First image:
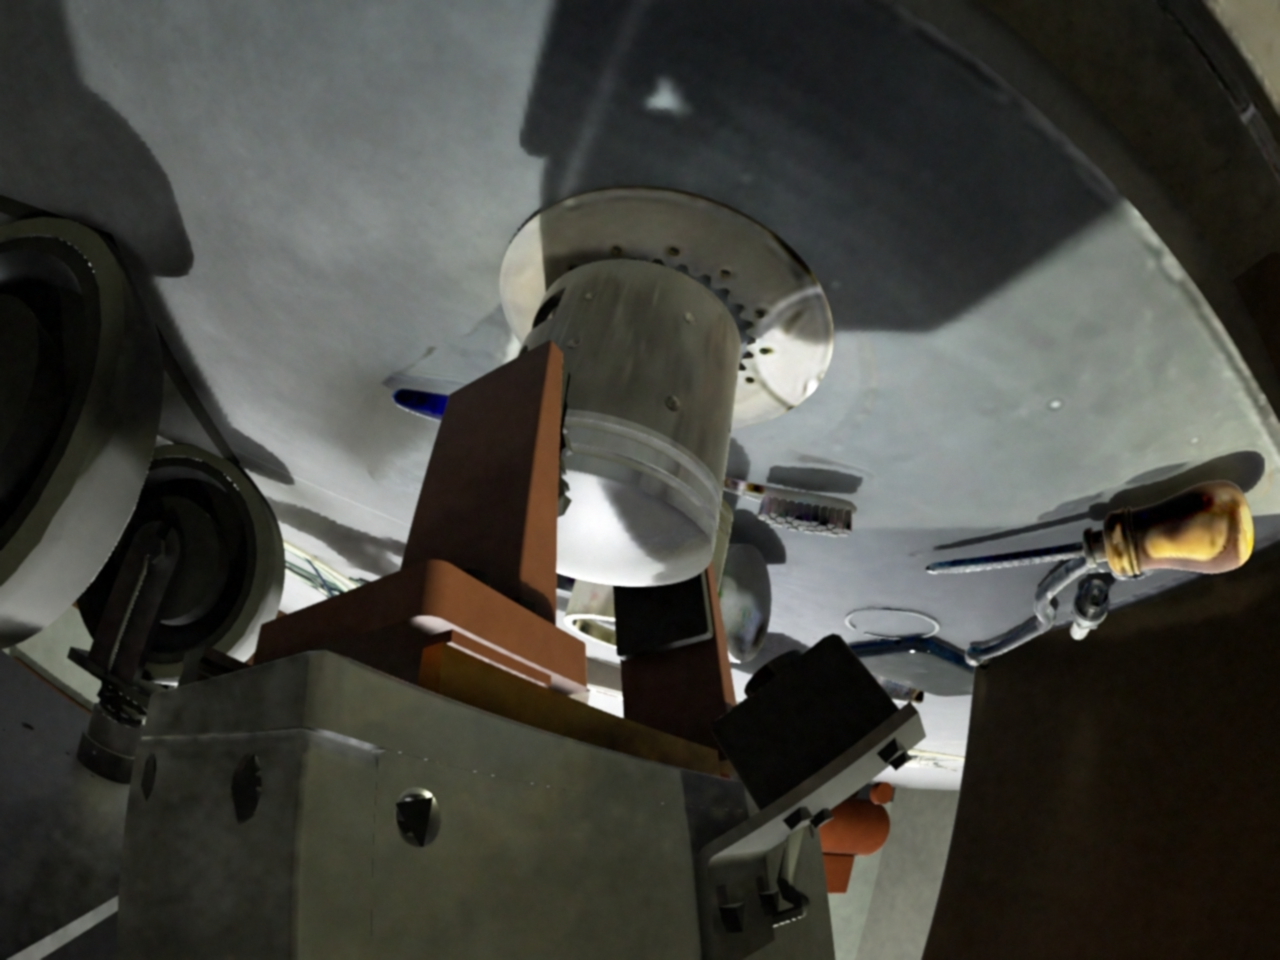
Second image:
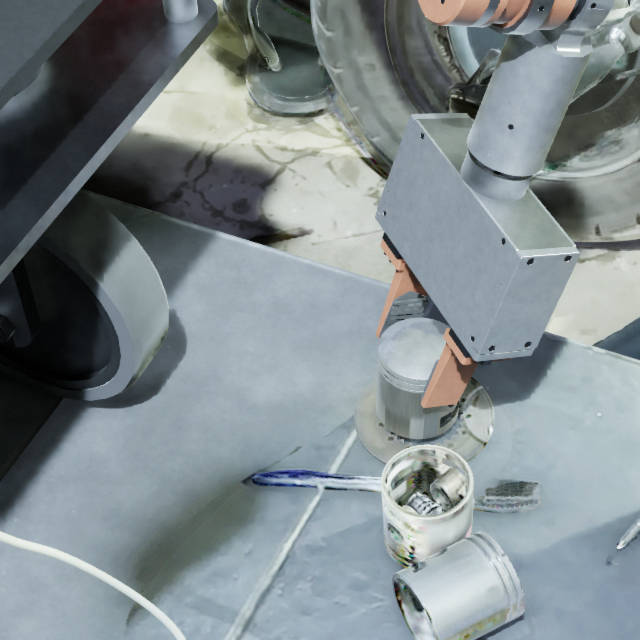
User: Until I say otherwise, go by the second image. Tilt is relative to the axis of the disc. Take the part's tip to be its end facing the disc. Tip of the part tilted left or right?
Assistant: Left

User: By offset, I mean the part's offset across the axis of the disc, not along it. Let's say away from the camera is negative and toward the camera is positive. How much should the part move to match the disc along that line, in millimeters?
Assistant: +2 mm

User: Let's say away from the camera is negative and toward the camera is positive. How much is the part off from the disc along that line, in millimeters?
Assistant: -2 mm

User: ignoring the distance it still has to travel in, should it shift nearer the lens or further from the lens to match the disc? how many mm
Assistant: nearer the lens, 2 mm

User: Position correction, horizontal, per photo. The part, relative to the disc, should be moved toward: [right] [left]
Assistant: Right

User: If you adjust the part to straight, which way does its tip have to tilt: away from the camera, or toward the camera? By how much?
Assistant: Away from the camera, 2 degrees
